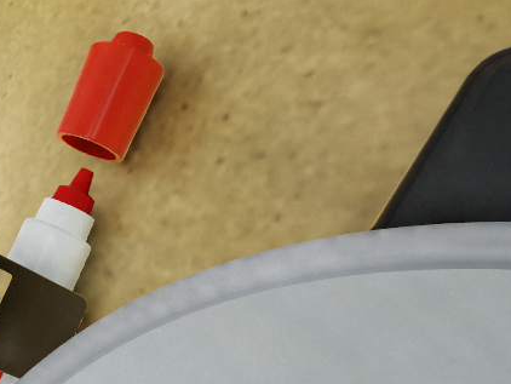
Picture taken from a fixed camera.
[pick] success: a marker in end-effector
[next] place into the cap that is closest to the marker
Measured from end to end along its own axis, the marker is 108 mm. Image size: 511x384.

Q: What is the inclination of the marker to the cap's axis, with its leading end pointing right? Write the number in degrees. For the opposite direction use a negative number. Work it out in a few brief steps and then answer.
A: Leading end at [87, 170]
20 mm back along its center line: [51, 248]
If it were straight, that would be at [52, 249]
The difference has a component of 1.8 px left
At about 4.43 px/mm, that's 1.8 / 4.43 = 0.4 mm
Its back end leans asin(0.4 / 20) = 1° that way, so its leading end points right
Final answer: +1
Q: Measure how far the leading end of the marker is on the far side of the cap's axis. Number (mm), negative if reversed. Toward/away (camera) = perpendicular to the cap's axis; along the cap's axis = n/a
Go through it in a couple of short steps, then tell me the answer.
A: Leading end at [87, 170], cap at [88, 147]
Gap along the axis ≈ 4.8 mm
Pushed straight in, it lands at [95, 151]
Its miss has a component of 1.3 px farther from the camera
Scale that way ≈ 0.97 px/mm
Offset = 1.3 / 0.97 = 1.3 mm
Final answer: +1.3
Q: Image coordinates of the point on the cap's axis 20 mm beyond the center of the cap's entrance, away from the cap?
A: [54, 226]
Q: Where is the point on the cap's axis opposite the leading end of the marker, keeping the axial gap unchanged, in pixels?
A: [80, 166]
